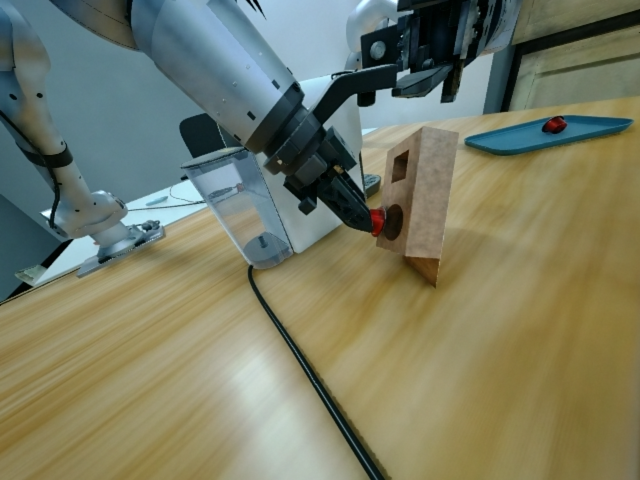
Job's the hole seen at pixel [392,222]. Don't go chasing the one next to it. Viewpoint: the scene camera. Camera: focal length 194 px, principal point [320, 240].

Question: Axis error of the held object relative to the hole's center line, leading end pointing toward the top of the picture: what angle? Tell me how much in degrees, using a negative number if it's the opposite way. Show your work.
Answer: Leading end at [378, 222]
10 mm back along its center line: [370, 220]
If it were straight, that would be at [370, 221]
The difference has a component of 0.8 px toward the top of the picture
At about 0.87 px/mm, that's 0.8 / 0.87 = 0.9 mm
Its back end leans asin(0.9 / 10) = 5° that way, so its leading end points toward the bottom of the picture
=> -5

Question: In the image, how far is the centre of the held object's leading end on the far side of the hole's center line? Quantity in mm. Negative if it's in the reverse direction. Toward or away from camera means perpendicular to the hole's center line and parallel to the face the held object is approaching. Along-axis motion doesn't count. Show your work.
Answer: Leading end at [378, 222], hole at [392, 222]
Gap along the axis ≈ 3.7 mm
Pushed straight in, it lands at [381, 222]
Its miss has a component of 10.6 px further from the camera
Scale that way ≈ 0.43 px/mm
Offset = 10.6 / 0.43 = 24.7 mm
=> +24.7

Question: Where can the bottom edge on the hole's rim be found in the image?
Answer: [389, 240]

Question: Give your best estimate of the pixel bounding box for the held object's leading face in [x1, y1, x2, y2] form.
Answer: [371, 206, 387, 237]

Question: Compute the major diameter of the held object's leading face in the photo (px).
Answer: 32 px

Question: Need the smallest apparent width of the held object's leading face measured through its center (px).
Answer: 14 px

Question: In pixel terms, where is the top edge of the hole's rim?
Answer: [395, 203]

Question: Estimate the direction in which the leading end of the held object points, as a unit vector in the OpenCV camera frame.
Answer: [0.97, 0.17, 0.17]

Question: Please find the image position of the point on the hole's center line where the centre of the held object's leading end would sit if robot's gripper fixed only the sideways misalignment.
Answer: [389, 222]
